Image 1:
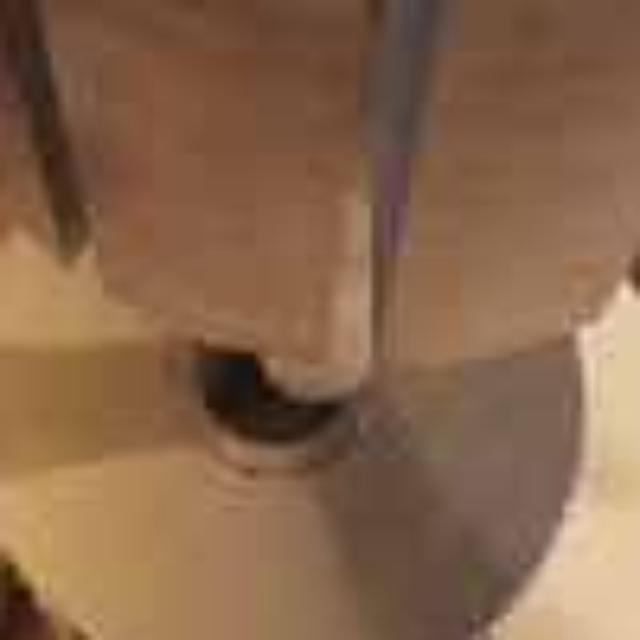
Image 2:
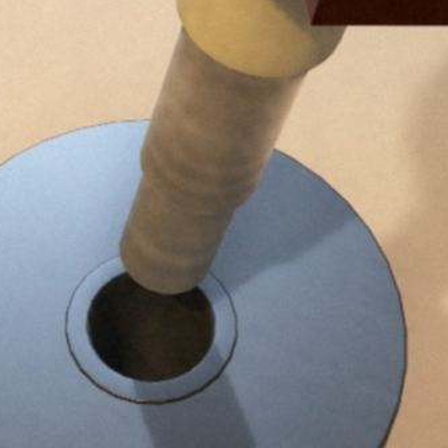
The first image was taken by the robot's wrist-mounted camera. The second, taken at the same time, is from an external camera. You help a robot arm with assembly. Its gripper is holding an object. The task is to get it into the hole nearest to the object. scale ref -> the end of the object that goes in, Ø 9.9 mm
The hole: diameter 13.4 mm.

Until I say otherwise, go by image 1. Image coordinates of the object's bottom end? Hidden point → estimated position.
(315, 343)
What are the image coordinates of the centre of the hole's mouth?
(274, 367)
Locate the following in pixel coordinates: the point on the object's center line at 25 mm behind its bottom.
(325, 249)
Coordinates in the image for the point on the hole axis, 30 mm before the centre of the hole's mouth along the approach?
(292, 192)
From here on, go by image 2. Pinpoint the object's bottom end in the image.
(163, 257)
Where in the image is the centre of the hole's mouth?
(150, 324)
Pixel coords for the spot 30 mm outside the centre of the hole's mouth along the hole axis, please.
(149, 179)
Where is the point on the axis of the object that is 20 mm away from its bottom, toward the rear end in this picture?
(201, 158)
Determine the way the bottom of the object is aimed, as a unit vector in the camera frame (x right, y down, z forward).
[-0.09, 0.57, 0.82]
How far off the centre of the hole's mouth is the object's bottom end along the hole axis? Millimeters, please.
8.9 mm
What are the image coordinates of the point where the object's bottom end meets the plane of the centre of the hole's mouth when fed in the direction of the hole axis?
(163, 297)
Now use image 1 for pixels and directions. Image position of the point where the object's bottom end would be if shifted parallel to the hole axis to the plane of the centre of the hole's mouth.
(309, 390)
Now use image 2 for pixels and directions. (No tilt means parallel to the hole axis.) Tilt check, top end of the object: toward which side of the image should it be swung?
Left
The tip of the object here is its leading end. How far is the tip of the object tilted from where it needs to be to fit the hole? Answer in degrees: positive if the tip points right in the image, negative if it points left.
-11°
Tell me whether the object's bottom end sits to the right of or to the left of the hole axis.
right
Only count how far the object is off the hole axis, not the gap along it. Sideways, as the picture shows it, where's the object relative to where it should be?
Too far right
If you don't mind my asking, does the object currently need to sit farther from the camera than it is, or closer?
closer
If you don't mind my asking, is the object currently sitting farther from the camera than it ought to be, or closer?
farther
